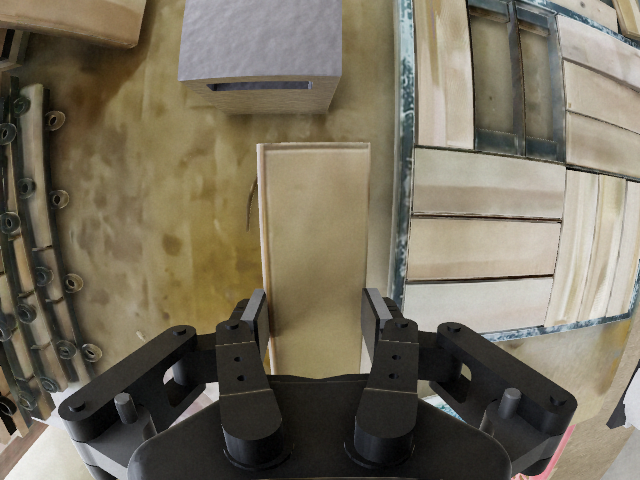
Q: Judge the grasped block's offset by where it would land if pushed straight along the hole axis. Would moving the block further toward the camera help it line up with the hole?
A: No
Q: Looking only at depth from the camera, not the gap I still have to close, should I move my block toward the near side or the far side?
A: Toward the far side.
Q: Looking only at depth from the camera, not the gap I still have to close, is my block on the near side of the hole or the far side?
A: It's on the near side.
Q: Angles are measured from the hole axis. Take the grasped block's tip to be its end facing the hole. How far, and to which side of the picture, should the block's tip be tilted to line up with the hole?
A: 2° to the right
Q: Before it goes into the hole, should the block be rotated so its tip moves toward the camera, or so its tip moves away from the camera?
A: It should be rotated so its tip moves away from the camera.
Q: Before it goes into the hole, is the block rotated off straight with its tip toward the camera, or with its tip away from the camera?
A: It's rotated with its tip toward the camera.
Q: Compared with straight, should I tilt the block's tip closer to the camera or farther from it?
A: Farther from the camera.
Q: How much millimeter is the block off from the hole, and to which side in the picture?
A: 25.6 mm to the right
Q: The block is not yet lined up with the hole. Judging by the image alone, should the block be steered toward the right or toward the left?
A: Toward the left
